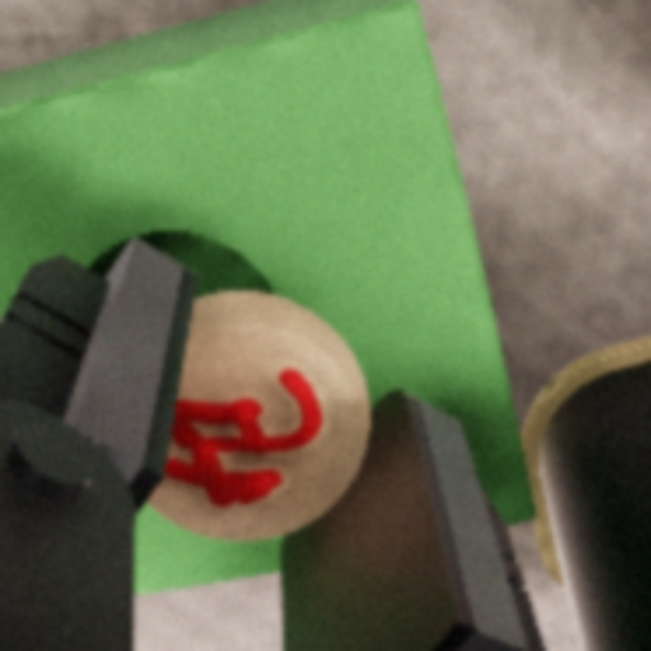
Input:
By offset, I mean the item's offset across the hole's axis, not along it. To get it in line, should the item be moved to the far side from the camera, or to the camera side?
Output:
To the far side from the camera, 4.3 mm.
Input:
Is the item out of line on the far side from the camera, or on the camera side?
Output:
On the camera side, 4.3 mm.
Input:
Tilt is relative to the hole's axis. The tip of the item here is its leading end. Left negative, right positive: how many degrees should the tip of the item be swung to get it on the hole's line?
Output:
5°
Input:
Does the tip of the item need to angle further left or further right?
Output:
Further right
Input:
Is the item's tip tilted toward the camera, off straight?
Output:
No.
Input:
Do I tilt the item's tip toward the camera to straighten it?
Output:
Yes.
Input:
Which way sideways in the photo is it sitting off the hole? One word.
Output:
right
